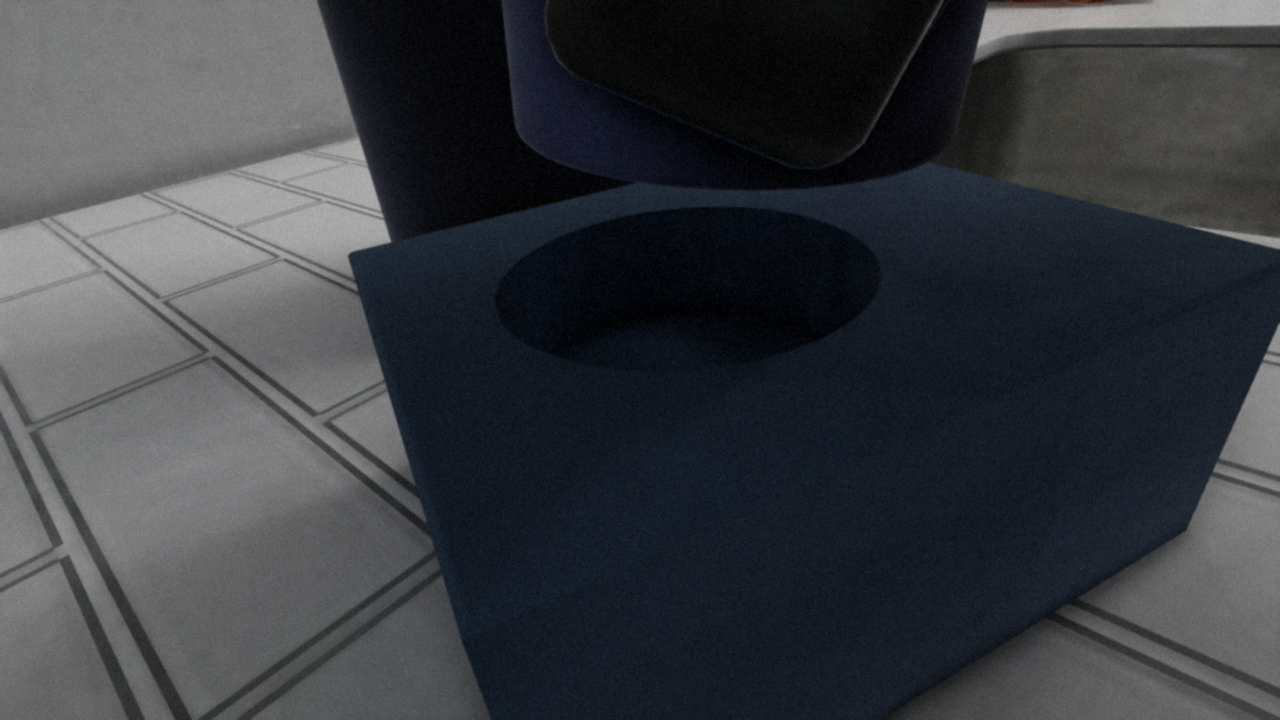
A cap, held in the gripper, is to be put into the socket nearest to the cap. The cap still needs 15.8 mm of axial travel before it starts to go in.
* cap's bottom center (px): [727, 125]
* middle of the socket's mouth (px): [682, 269]
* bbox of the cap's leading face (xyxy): [515, 84, 952, 195]
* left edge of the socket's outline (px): [500, 281]
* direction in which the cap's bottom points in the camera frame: [0.01, 0.84, 0.54]
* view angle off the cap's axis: 76.5°
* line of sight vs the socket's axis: 66.3°
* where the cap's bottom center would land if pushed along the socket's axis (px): [731, 268]
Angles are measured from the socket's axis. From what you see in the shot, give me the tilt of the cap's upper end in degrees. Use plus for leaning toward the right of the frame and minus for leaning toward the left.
5.5°
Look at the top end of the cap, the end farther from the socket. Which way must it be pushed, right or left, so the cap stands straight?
Left
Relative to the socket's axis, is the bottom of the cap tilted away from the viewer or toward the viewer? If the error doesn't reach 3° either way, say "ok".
ok
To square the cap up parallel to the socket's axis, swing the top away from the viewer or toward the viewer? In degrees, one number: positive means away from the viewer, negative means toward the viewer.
1.4
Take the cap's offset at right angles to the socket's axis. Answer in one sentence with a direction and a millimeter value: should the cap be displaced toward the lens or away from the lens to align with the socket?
It should be displaced 0.6 mm away from the lens.
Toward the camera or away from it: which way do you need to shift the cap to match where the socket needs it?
Away
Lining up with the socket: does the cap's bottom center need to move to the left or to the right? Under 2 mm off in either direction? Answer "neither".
left
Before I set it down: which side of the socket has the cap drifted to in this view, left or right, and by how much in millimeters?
Right, 5.6 millimeters
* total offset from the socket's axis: 5.6 mm
